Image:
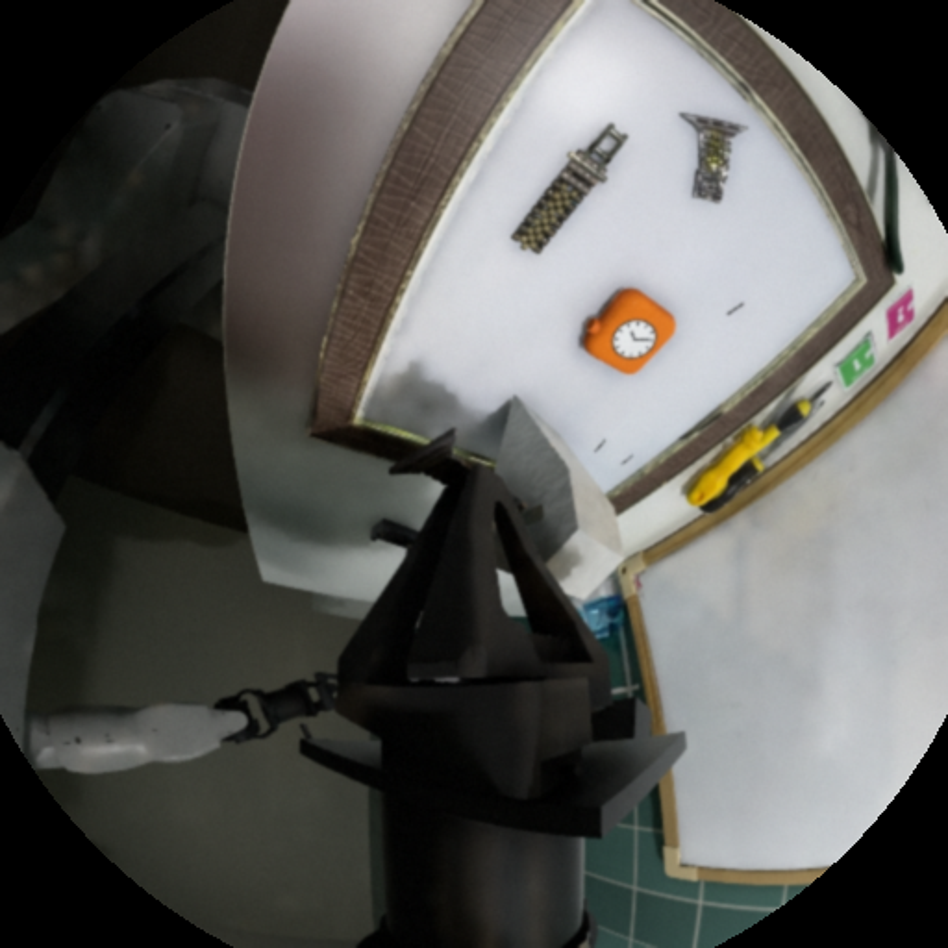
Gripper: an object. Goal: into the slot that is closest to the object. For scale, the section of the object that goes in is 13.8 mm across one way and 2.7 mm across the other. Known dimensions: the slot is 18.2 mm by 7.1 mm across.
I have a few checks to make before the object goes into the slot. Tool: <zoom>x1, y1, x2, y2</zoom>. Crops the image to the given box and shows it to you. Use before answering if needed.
<zoom>400, 370, 590, 560</zoom>
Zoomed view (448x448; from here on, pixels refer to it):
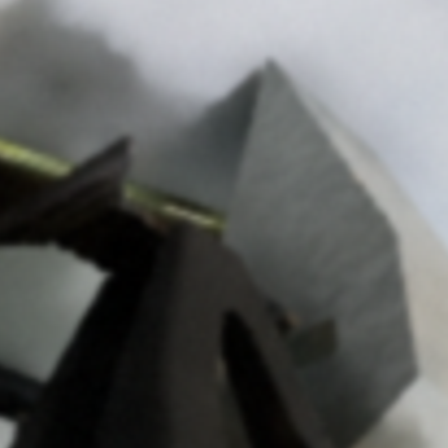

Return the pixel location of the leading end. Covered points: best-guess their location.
[274, 337]

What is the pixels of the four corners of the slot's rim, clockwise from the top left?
[255, 351], [335, 316], [339, 352], [257, 385]

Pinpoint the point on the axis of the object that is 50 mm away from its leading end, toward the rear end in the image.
[68, 209]

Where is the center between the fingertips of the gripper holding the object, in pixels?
[172, 263]

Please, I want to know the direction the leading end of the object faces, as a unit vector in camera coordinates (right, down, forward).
[0.67, 0.43, 0.61]

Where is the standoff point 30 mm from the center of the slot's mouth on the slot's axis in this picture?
[181, 285]

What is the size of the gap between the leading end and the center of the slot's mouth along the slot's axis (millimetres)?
3.2 mm

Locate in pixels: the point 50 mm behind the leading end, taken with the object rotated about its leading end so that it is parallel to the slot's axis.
[62, 213]

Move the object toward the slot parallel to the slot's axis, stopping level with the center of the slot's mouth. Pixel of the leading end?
[285, 343]

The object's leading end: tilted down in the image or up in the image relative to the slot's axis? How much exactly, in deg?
down, 1.1°

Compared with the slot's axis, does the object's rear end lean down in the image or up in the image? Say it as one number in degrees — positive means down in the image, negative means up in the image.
-1.1

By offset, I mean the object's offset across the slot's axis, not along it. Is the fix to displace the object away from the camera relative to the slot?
No

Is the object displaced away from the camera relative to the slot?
Yes

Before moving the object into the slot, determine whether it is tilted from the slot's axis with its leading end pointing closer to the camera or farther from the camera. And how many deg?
farther, 1.3°

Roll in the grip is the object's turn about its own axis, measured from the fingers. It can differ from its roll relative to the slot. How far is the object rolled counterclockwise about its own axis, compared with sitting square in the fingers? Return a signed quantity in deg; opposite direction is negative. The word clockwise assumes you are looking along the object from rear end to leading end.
-1.8

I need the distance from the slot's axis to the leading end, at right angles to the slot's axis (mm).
3.2 mm
